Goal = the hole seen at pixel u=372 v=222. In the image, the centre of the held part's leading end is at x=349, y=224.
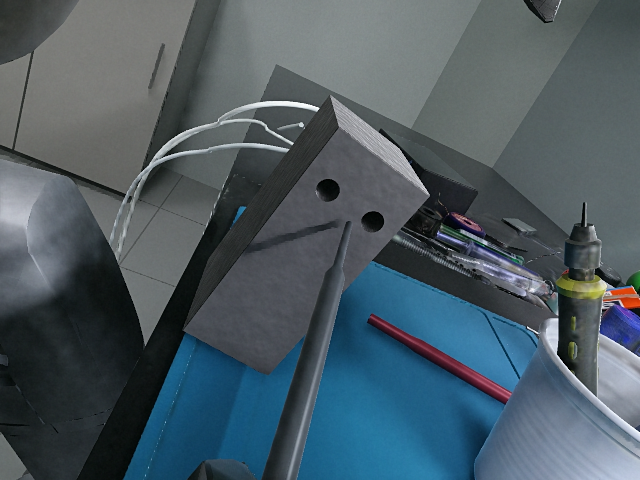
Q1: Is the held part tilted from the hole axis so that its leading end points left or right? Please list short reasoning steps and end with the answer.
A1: Leading end at x=349, y=224
50 mm back along its center line: x=324, y=315
If it were straight, that would be at x=366, y=309
The difference has a component of 43.0 px left
At about 4.11 px/mm, that's 43.0 / 4.11 = 10.5 mm
Its back end leans asin(10.5 / 50) = 12° that way, so its leading end points right
Answer: right

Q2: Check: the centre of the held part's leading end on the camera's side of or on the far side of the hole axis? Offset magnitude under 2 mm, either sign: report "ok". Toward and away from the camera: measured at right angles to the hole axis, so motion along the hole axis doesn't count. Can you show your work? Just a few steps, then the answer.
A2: Leading end at x=349, y=224, hole at x=372, y=222
Gap along the axis ≈ 4.0 mm
Pushed straight in, it lands at x=348, y=219
Its miss has a component of 8.8 px towards the camera
Scale that way ≈ 2.66 px/mm
Offset = 8.8 / 2.66 = 3.3 mm
Answer: camera's side

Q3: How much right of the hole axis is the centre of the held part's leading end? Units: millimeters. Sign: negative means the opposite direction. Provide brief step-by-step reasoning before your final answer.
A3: Leading end at x=349, y=224, hole at x=372, y=222
Gap along the axis ≈ 4.0 mm
Pushed straight in, it lands at x=348, y=219
Its miss has a component of 22.9 px left
Scale that way ≈ 2.94 px/mm
Offset = 22.9 / 2.94 = 7.8 mm
Answer: -7.8

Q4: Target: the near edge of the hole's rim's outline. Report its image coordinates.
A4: x=369, y=211

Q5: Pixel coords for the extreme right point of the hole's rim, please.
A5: x=383, y=219

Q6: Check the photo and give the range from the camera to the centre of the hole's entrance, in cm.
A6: 16.7 cm

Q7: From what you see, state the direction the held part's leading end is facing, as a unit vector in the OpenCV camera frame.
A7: [0.17, -0.47, 0.86]

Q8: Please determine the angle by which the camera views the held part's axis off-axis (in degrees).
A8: 27

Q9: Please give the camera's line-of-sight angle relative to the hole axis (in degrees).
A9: 25
